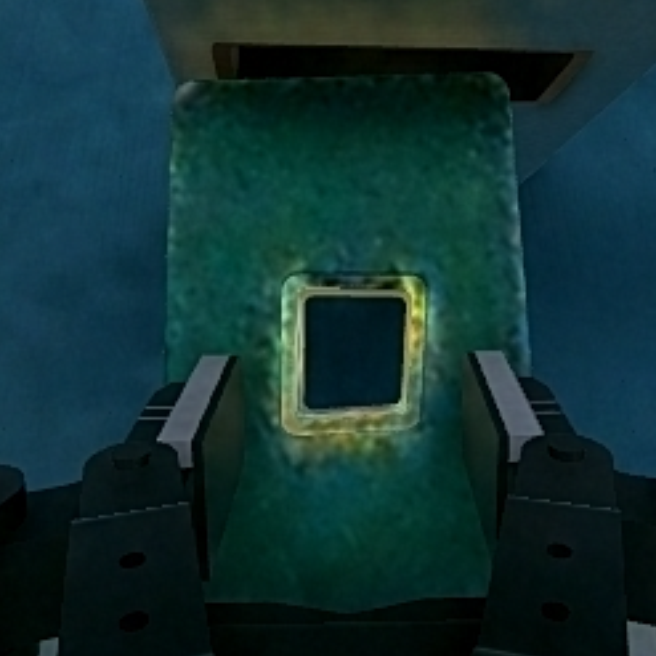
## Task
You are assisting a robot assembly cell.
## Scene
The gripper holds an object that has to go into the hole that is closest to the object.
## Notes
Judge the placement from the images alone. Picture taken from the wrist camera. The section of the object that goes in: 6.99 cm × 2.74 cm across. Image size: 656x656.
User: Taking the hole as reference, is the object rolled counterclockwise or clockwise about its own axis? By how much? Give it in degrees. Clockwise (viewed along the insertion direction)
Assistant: 5° counterclockwise
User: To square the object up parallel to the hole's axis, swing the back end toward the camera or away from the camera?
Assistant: Toward
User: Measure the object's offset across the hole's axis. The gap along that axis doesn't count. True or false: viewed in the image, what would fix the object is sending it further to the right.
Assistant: True
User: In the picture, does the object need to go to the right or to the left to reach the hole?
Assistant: It needs to go to the right.
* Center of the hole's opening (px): (398, 76)
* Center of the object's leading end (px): (343, 92)
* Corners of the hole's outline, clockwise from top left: (228, 46), (578, 53), (535, 101), (237, 97)
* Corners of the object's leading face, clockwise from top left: (178, 76), (503, 68), (483, 106), (204, 113)
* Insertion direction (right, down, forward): [-0.03, -0.98, 0.21]
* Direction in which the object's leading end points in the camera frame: [-0.03, -0.99, 0.16]
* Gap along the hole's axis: 4.2 mm
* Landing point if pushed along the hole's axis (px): (343, 74)
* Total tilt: 3°
